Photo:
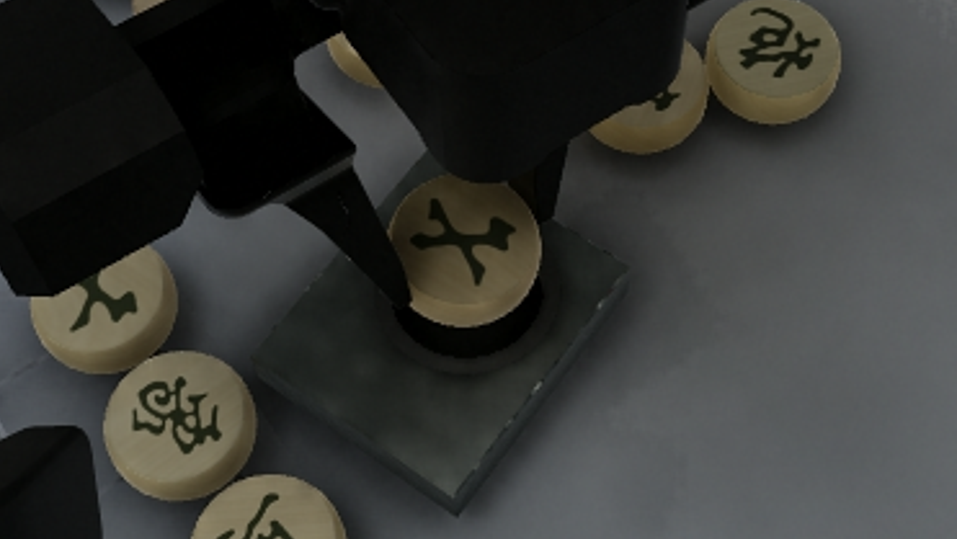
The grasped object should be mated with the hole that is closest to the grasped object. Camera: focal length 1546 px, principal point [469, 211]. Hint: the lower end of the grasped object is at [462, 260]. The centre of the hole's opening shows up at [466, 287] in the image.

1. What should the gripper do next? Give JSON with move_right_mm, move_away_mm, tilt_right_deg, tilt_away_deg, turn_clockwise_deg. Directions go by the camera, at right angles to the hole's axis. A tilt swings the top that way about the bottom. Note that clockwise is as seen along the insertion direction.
{"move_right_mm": 0.3, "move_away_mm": 1.6, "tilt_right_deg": -4, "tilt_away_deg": 5, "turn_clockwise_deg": 0}
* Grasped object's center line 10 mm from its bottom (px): [463, 243]
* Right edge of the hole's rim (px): [543, 279]
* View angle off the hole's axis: 26°
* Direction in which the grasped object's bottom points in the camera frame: [-0.03, 0.41, 0.91]
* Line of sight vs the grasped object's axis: 23°
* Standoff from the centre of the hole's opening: 17.9 mm
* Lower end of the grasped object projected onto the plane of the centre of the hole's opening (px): [466, 293]
